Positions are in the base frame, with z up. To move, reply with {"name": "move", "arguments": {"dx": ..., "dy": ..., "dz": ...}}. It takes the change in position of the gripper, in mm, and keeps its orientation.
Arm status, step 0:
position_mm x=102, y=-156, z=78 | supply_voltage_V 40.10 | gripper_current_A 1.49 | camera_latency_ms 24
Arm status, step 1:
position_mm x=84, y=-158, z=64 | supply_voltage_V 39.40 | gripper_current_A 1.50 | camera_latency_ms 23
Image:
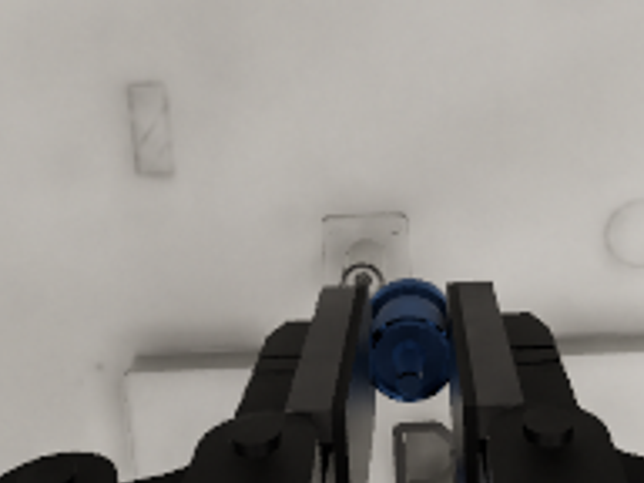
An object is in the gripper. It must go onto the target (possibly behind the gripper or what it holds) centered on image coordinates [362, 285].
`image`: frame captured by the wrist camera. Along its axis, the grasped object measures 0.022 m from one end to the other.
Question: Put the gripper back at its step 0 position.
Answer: {"name": "move", "arguments": {"dx": 18, "dy": 2, "dz": 14}}
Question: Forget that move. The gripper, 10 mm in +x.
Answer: {"name": "move", "arguments": {"dx": 10, "dy": 0, "dz": 0}}
